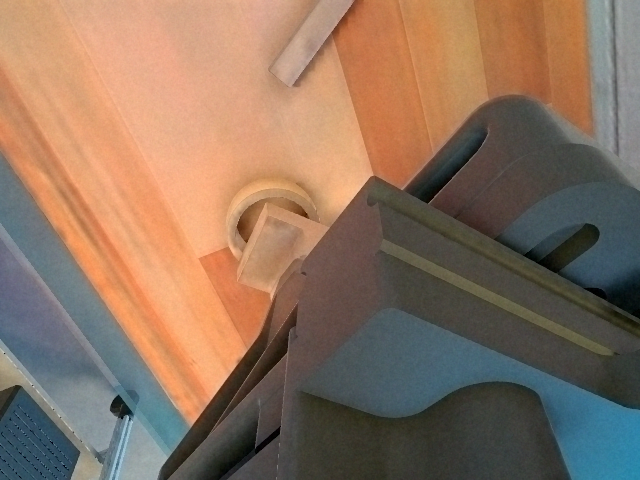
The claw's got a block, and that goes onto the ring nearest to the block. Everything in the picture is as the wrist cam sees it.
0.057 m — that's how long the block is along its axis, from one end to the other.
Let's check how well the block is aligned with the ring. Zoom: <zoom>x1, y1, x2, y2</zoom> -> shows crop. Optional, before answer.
<zoom>190, 130, 370, 310</zoom>
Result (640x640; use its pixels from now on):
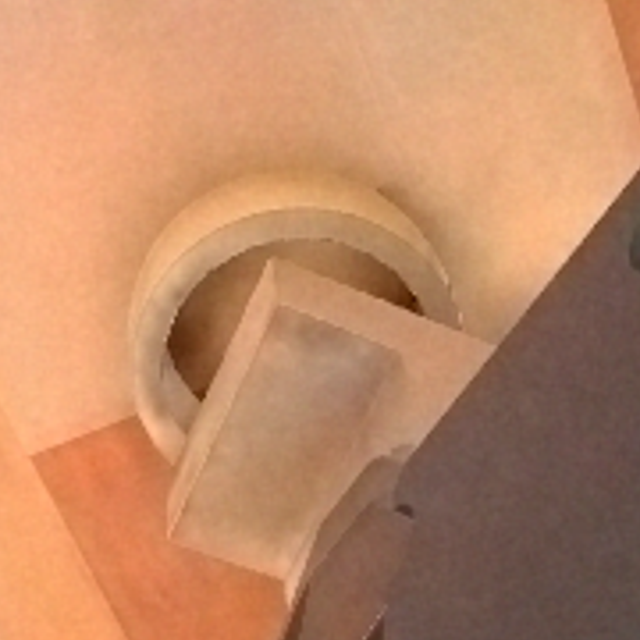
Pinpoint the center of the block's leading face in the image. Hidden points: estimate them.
(335, 413)
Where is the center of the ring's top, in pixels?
(300, 367)
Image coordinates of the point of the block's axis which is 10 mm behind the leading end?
(342, 451)
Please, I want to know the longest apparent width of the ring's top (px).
337 px
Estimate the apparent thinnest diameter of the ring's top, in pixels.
306 px
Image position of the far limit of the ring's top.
(333, 512)
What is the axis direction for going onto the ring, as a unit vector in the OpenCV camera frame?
[-0.17, -0.41, 0.90]
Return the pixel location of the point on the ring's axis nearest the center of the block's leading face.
(309, 410)
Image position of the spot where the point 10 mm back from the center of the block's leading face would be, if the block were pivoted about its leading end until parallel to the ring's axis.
(344, 452)
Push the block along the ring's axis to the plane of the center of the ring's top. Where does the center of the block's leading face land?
(324, 371)
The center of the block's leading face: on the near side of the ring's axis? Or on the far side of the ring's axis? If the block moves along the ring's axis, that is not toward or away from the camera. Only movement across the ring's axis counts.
far side
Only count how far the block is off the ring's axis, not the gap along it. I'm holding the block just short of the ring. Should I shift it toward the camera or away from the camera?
I should shift it toward the camera.
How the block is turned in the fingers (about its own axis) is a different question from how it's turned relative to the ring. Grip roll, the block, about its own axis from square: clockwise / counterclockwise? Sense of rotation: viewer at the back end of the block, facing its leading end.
counterclockwise
